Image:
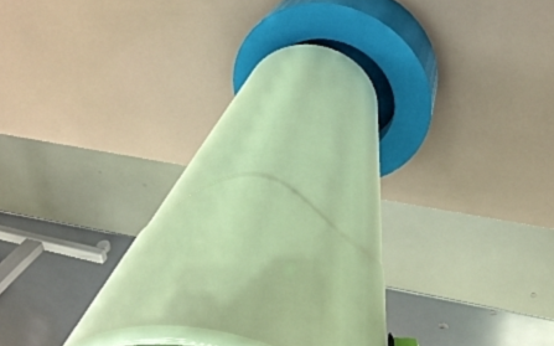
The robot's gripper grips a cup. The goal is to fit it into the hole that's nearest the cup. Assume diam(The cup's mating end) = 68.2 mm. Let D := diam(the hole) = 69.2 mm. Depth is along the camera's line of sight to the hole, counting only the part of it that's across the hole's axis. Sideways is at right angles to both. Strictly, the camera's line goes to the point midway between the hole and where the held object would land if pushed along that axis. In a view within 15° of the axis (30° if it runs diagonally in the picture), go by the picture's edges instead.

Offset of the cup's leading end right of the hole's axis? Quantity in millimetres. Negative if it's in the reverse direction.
-7
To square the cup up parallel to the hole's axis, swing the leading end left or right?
Right
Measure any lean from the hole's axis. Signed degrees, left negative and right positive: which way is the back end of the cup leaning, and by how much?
+8.2°
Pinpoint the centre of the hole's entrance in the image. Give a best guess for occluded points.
(328, 100)
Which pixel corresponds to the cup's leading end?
(311, 101)
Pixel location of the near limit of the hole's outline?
(357, 48)
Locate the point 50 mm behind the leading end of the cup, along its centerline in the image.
(293, 164)
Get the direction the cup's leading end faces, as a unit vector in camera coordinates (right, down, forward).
[0.09, -0.46, 0.89]
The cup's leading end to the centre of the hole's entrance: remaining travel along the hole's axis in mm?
6 mm
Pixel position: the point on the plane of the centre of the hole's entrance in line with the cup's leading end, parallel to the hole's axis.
(315, 95)
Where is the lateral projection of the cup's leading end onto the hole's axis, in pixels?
(324, 106)
